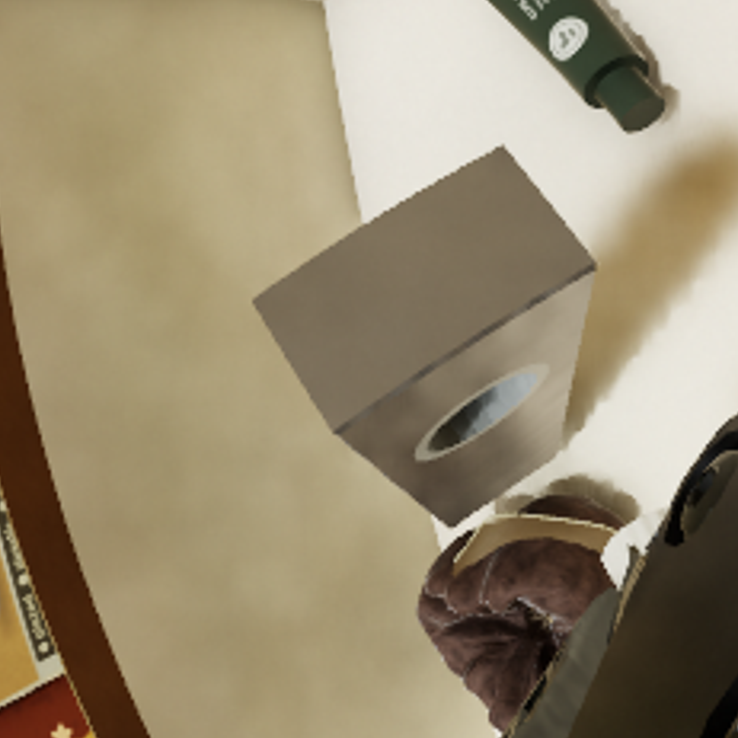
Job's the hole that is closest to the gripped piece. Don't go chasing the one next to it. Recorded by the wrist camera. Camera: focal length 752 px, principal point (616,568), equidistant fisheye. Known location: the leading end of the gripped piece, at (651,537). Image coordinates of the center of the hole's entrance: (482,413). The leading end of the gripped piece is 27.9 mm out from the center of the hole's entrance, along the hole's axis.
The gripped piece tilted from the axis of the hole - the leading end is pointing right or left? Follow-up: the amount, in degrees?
7 deg right

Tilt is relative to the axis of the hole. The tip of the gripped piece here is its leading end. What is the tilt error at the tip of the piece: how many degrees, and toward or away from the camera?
25° away from the camera

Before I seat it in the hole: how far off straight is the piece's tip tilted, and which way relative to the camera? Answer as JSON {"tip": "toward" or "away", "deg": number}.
{"tip": "away", "deg": 25}
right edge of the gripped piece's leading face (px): (700,511)
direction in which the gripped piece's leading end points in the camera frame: [-0.41, -0.82, 0.39]
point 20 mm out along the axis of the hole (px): (563,530)
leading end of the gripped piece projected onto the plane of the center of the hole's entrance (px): (538,377)
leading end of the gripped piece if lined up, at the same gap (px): (596,576)
